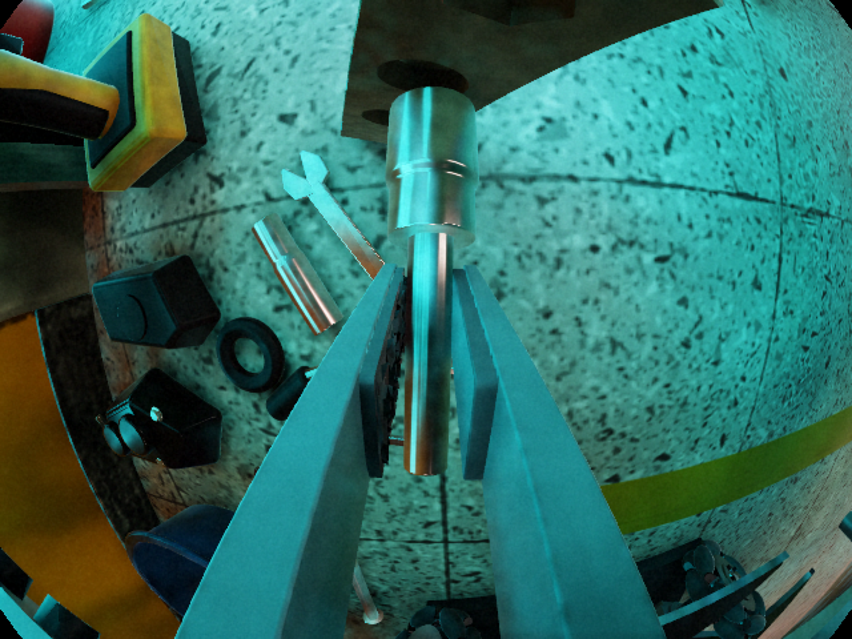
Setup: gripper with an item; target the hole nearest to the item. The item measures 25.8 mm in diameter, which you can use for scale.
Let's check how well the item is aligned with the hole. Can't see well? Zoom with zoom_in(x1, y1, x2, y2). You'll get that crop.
zoom_in(230, 0, 750, 520)
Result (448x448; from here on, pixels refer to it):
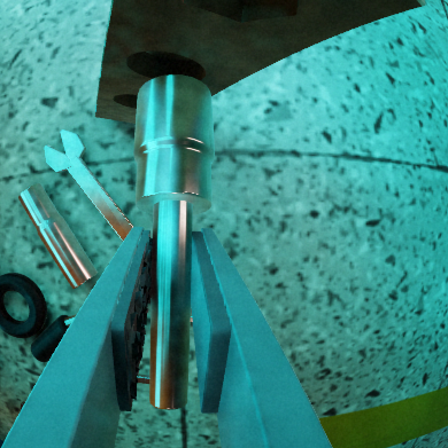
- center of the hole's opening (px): (165, 68)
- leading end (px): (174, 97)
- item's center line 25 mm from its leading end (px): (174, 156)
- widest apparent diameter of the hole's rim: 81 px
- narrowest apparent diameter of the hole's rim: 29 px
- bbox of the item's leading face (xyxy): [137, 73, 211, 116]
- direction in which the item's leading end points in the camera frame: [0.01, -1.00, 0.09]
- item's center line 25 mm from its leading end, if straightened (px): (162, 163)
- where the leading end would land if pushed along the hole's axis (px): (179, 73)
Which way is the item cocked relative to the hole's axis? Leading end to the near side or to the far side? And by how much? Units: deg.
far side, 21.8°
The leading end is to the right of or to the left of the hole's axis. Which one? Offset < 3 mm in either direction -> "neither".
right
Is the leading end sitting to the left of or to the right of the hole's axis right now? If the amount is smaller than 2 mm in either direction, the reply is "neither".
right
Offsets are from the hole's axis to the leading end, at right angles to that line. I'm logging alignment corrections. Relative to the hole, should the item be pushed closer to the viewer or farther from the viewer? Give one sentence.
It should be pushed closer to the viewer.
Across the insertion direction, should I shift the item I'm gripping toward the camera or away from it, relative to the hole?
I should shift it toward the camera.
